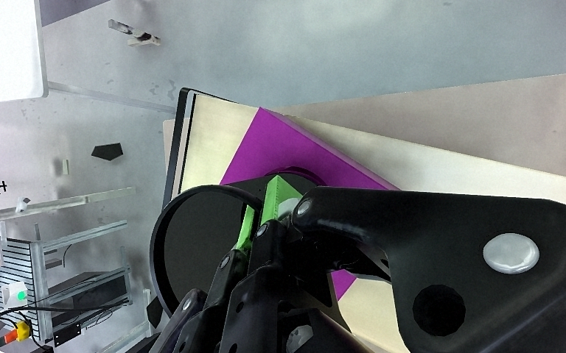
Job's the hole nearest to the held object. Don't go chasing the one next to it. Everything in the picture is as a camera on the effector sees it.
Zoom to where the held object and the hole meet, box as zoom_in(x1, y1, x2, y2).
zoom_in(180, 83, 450, 353)
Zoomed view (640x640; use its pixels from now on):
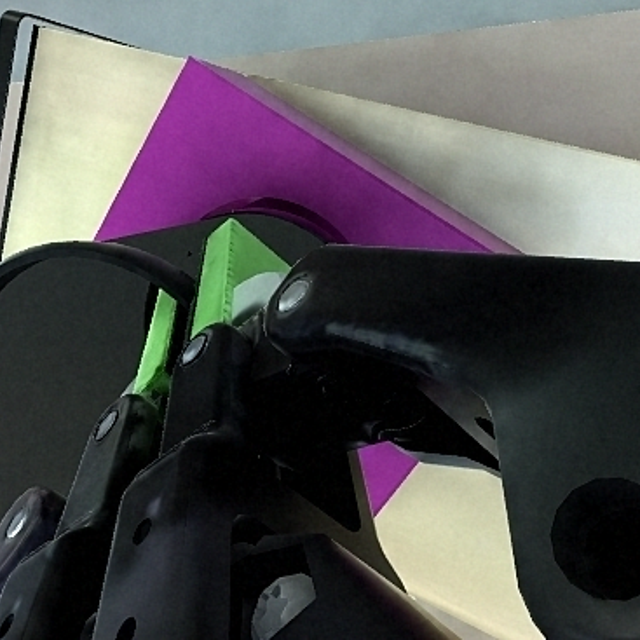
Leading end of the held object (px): [260, 328]
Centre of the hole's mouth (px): [262, 309]
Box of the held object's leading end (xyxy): [155, 208, 381, 447]
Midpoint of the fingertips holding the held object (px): [235, 280]
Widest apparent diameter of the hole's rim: 227 px
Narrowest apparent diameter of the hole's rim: 205 px
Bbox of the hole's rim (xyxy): [164, 197, 375, 419]
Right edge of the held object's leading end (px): [382, 341]
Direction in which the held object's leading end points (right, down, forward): [0.38, -0.08, 0.92]
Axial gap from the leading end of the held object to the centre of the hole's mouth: 17.7 mm
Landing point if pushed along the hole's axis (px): [278, 316]
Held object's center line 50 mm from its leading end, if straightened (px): [191, 374]
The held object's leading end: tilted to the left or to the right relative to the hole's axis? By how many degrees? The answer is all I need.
0 degrees
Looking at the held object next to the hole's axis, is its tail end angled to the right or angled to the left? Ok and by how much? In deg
0 degrees
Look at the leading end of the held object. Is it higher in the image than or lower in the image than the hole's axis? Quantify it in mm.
Lower, 2.0 mm
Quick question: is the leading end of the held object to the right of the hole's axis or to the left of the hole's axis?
Right
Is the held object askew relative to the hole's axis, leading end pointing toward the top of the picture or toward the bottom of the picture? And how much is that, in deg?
0 degrees
